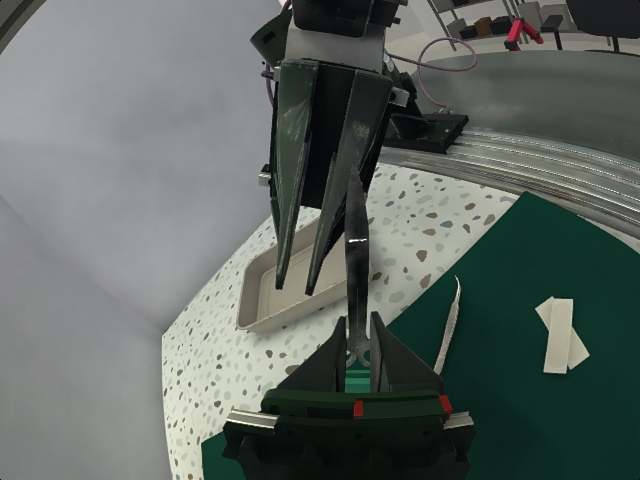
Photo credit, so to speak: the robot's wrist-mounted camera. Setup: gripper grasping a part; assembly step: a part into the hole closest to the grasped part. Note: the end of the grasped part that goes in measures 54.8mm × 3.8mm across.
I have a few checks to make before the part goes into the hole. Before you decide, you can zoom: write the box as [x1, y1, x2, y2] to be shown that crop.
[150, 90, 530, 470]
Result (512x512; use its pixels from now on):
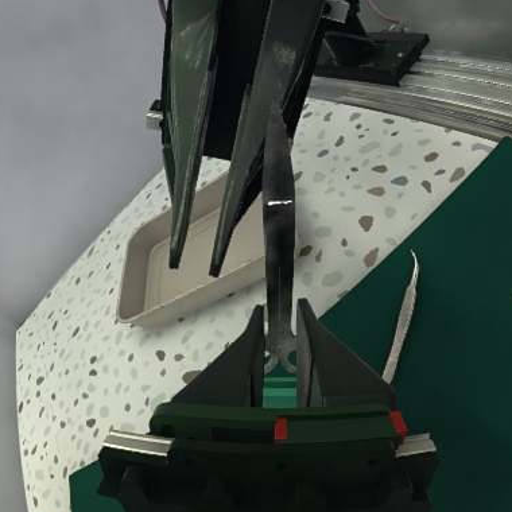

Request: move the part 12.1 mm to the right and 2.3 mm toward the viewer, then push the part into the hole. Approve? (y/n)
No. Tilt the part's tail end 4° toward the viewer, pivoting on its leading end. Then make that move, and guide it straight in.
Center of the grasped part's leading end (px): [278, 374]
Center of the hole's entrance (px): [300, 384]
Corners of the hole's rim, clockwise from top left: [249, 381], [351, 378], [352, 385], [248, 388]
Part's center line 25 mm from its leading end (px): [279, 343]
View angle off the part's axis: 38°
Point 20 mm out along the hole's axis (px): [303, 363]
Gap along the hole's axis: 5.3 mm
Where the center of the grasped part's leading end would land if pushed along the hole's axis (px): [278, 380]
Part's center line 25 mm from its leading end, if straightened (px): [279, 345]
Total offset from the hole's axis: 12.3 mm
